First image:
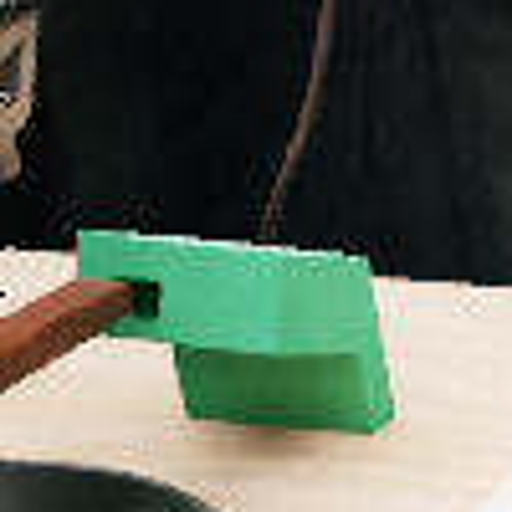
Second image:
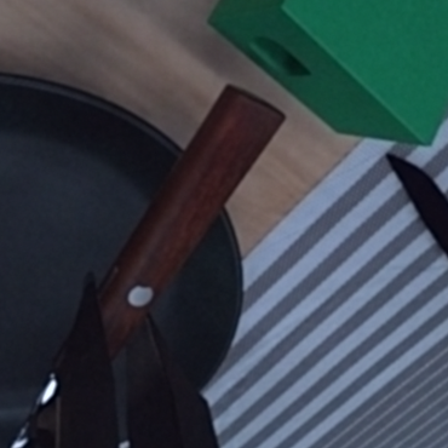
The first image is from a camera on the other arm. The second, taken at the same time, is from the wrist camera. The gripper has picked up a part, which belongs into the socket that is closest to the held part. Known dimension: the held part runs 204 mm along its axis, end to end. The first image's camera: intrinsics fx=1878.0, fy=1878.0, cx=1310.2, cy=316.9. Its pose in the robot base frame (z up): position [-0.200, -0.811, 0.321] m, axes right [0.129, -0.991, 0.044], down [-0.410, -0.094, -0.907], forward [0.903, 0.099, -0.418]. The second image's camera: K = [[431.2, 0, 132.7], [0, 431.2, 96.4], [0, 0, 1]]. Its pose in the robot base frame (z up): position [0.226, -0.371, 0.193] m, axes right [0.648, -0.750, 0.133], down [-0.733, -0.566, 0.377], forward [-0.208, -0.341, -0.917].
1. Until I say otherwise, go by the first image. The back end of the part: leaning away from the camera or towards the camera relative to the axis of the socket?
Towards
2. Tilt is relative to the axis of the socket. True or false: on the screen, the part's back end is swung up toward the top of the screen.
False
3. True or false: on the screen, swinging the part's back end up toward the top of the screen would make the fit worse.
False
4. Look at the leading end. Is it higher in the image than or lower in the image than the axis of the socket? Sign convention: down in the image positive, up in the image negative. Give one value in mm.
-1
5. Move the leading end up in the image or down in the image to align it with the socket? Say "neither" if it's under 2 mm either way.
neither
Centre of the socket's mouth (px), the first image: (130, 298)
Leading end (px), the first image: (100, 296)
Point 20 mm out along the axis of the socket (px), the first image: (79, 297)
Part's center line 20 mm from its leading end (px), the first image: (56, 321)
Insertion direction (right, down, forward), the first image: [0.06, 0.00, 1.00]
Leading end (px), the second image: (257, 95)
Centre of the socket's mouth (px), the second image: (277, 57)
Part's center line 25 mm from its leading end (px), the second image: (204, 175)
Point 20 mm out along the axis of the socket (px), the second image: (241, 122)
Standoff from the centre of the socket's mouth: 12 mm
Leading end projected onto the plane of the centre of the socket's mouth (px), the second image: (278, 56)
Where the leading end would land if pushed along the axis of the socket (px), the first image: (130, 296)
